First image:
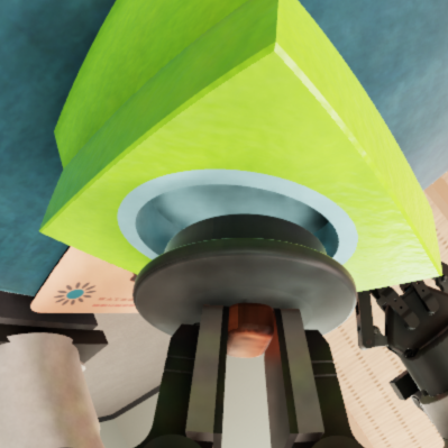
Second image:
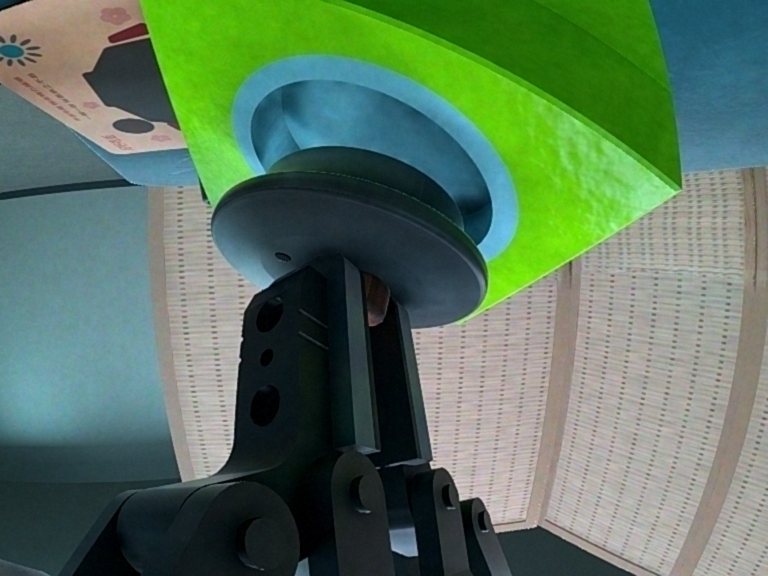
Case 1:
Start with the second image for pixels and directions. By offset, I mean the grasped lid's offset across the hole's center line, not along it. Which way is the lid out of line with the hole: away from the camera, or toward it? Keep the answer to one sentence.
It is out of line away from the camera.

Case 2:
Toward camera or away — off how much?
2.0 mm away from the camera.

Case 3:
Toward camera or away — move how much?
2.0 mm toward the camera.

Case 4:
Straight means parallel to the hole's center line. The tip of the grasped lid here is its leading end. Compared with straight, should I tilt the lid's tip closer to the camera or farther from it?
Closer to the camera.

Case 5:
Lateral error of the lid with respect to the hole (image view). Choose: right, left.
Right

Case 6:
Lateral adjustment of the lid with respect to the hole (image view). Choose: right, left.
Left

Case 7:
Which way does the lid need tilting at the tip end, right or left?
Right

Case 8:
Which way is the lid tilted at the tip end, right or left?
Left

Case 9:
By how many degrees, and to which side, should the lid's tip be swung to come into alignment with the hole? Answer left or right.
10 degrees, right
